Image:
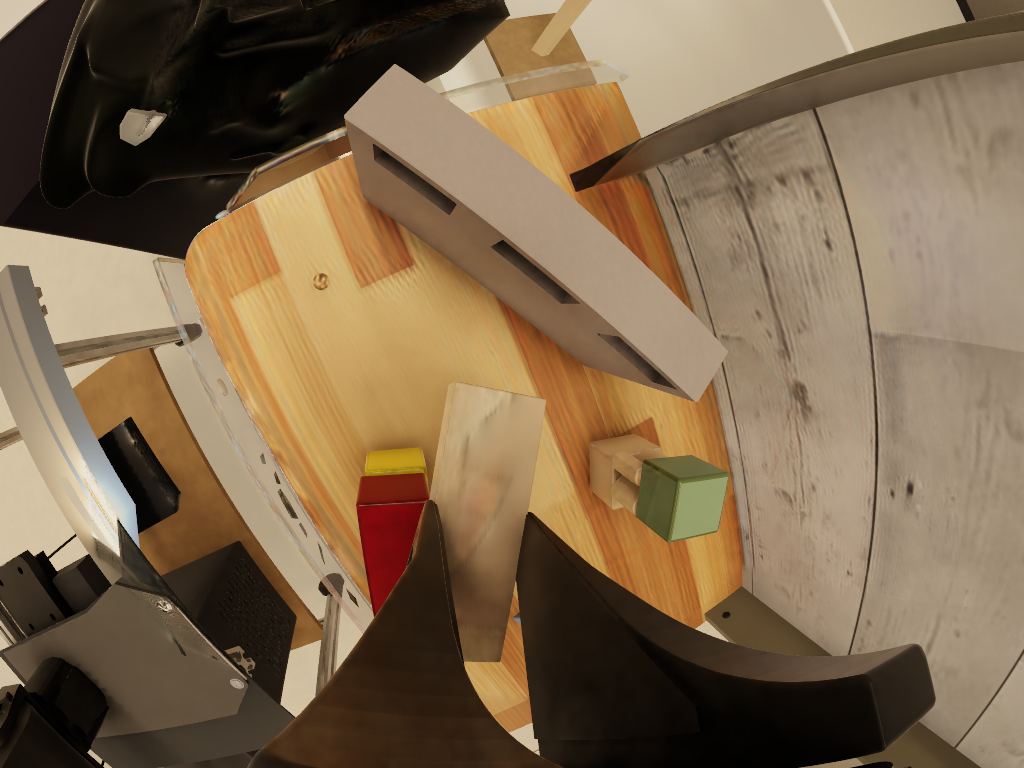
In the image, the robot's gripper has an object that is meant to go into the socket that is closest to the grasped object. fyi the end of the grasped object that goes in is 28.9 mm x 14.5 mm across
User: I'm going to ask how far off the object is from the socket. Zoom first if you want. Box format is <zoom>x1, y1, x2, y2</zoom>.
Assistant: <zoom>160, 90, 670, 600</zoom>
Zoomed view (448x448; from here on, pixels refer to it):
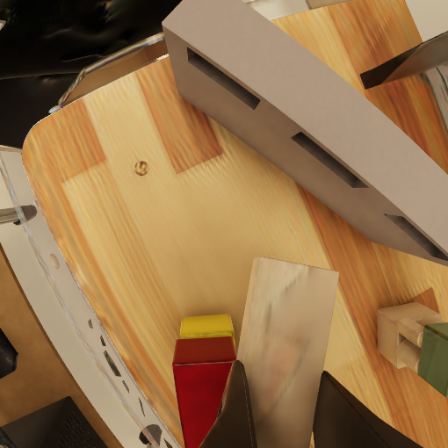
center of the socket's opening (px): (328,161)
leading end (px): (295,264)
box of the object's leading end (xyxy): [253, 255, 340, 272]
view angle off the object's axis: 84.7°
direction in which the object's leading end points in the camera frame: [0.17, -0.98, 0.11]
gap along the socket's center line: 36.6 mm
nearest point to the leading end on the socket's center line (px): (268,245)
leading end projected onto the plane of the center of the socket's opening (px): (354,182)

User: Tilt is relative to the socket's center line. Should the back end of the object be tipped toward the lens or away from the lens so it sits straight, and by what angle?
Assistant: Away from the lens, 8.0°

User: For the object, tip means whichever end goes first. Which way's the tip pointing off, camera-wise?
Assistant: Away from the camera.

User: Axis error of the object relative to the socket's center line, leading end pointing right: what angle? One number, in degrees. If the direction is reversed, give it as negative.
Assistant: -25.3

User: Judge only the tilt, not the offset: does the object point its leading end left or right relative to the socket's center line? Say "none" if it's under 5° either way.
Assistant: left

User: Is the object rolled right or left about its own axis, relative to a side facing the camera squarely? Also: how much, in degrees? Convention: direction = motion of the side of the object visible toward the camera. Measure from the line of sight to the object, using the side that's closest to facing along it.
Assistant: 14.1° right

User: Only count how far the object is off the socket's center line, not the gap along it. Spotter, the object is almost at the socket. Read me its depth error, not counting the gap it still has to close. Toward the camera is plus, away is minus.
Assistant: -3.7 mm

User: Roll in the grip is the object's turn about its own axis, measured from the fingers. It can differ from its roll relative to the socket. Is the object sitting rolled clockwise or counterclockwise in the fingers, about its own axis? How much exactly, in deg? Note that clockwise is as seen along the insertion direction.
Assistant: 0.8° clockwise

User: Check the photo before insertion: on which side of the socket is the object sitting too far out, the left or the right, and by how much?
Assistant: The right, 11.9 mm

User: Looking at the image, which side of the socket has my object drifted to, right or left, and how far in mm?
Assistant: Right, 11.9 mm
